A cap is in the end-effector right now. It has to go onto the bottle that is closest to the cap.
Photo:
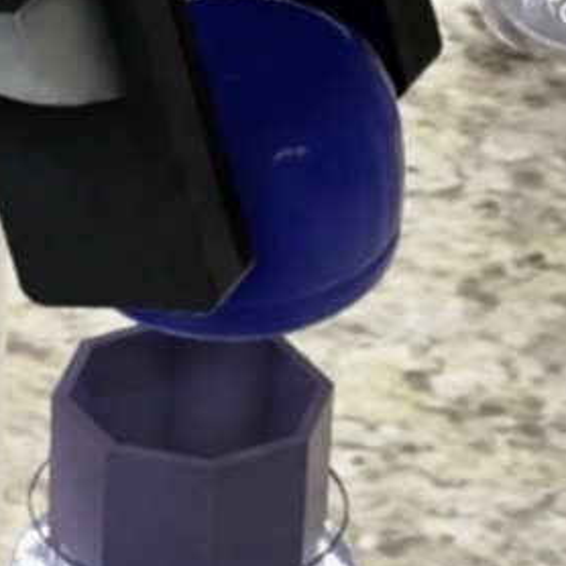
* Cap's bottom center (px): (232, 246)
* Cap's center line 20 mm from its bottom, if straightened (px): (241, 58)
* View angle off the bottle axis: 57°
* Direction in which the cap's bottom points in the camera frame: [0.02, 0.76, 0.65]
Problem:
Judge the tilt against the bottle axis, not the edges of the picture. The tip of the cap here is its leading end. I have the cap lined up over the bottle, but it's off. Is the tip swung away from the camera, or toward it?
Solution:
Away from the camera.
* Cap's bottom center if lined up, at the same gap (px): (197, 282)
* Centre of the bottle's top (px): (193, 389)
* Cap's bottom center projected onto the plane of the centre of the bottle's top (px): (227, 353)
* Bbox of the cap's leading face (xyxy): [66, 150, 398, 346]
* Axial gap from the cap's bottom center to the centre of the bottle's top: 12 mm
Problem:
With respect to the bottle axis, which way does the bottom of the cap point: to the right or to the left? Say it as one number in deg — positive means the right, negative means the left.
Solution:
3
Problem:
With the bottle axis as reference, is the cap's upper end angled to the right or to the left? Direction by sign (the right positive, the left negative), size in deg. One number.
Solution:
-3
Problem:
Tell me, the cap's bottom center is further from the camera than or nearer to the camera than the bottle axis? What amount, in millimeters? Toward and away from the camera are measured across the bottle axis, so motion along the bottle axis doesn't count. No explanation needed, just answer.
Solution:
Further, 7 mm
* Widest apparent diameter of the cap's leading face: 332 px
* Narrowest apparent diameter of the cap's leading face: 196 px
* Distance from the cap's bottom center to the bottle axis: 7 mm
